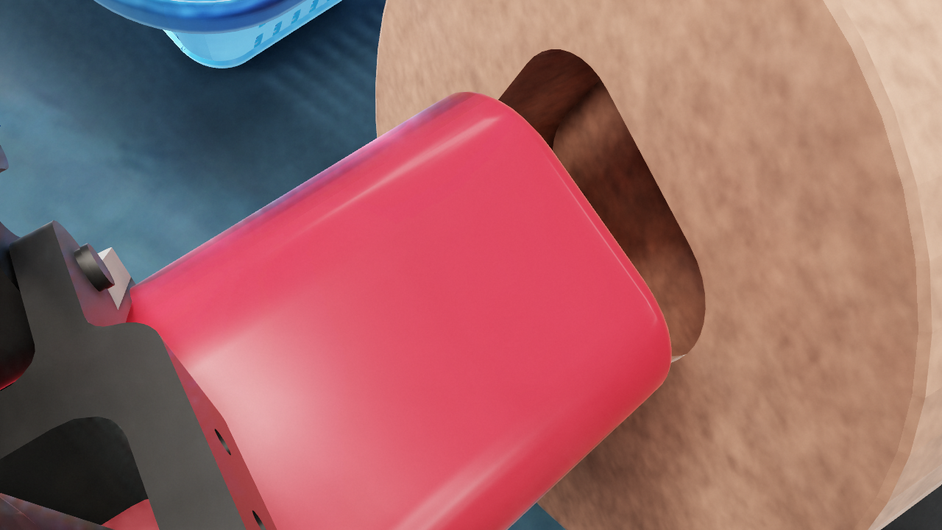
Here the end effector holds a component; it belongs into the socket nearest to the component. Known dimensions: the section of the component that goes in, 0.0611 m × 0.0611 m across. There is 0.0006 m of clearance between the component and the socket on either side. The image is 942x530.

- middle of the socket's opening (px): (560, 238)
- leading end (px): (525, 255)
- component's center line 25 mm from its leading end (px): (426, 330)
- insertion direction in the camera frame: [0.82, -0.28, 0.50]
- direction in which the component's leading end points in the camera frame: [0.73, -0.53, 0.43]
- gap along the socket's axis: 11.8 mm
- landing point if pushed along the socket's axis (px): (573, 238)

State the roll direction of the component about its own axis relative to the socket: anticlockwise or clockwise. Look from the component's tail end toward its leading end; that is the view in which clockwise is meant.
clockwise

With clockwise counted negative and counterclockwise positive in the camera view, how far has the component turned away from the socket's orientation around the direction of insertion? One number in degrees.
-6°

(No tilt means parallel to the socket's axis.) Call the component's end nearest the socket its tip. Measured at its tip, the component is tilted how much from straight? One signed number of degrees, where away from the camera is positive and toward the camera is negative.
-3°

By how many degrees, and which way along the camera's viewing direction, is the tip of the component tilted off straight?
3° toward the camera

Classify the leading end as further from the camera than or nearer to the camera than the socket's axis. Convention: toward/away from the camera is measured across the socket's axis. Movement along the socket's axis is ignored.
nearer

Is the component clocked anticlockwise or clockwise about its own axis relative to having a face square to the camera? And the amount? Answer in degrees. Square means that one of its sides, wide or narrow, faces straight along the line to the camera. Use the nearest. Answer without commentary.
4 degrees clockwise
